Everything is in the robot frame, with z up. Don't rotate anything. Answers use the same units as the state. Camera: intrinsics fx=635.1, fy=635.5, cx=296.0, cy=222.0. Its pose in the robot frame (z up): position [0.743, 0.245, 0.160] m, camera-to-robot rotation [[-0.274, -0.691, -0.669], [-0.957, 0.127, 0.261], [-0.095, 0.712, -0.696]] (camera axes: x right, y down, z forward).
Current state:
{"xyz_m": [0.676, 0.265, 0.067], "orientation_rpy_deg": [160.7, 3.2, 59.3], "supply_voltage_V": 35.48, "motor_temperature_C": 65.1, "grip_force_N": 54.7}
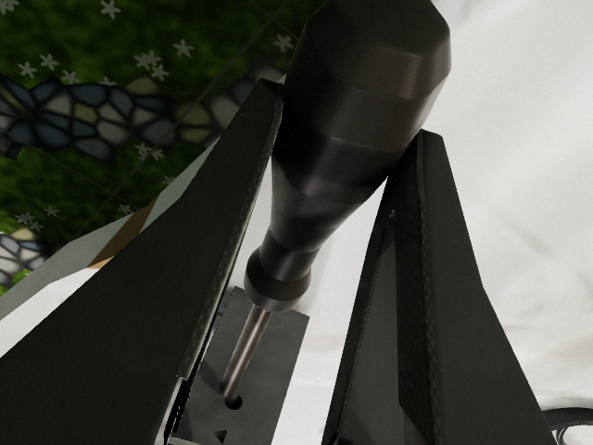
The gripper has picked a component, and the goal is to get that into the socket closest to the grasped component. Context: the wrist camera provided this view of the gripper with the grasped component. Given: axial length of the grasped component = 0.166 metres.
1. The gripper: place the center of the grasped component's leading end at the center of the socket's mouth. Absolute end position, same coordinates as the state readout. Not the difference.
[0.672, 0.263, 0.068]
